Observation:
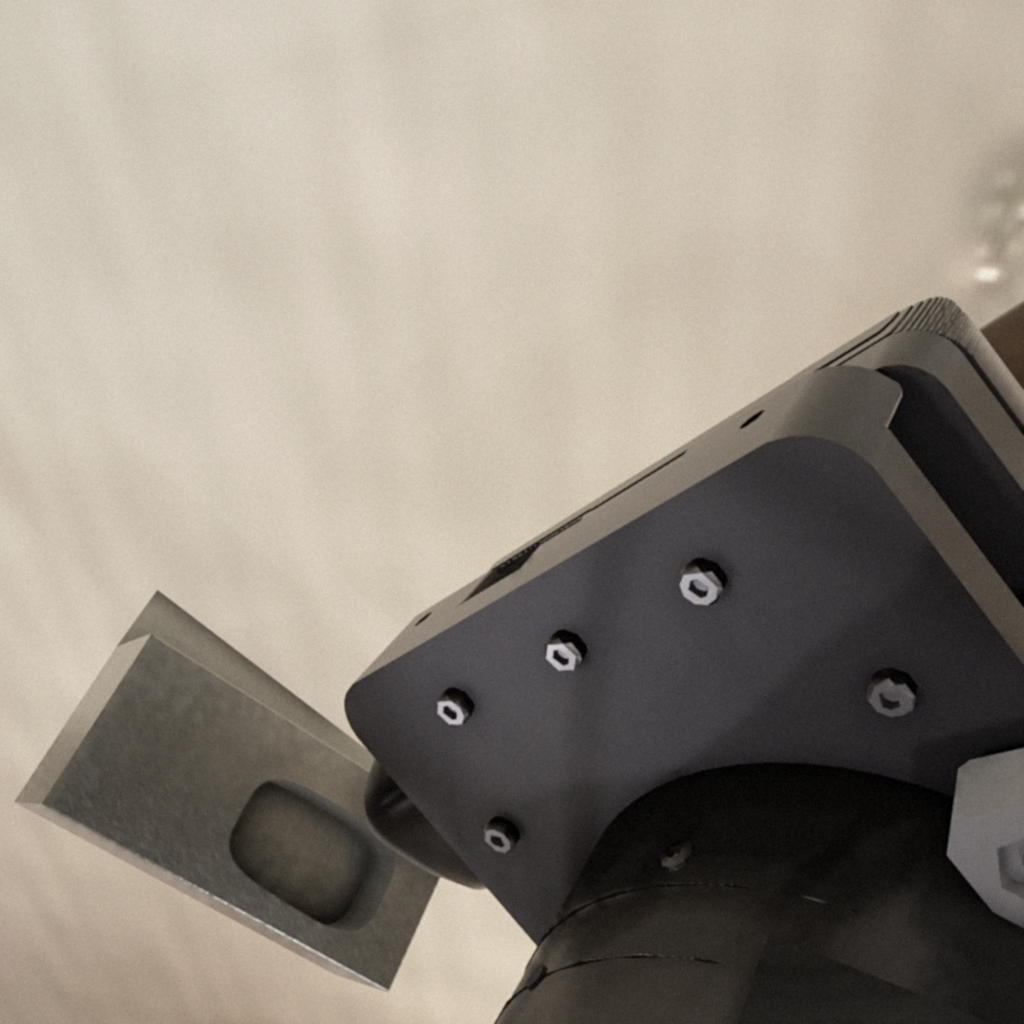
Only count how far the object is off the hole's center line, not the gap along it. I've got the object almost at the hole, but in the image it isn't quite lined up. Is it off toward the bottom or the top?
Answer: top
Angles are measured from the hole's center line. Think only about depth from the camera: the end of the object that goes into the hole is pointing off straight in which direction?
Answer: Toward the camera
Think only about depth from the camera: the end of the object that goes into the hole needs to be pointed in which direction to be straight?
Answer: Away from the camera
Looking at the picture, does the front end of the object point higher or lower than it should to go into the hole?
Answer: lower
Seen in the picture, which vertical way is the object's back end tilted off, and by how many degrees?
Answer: Up, 21°
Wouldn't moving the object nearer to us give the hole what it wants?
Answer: Yes
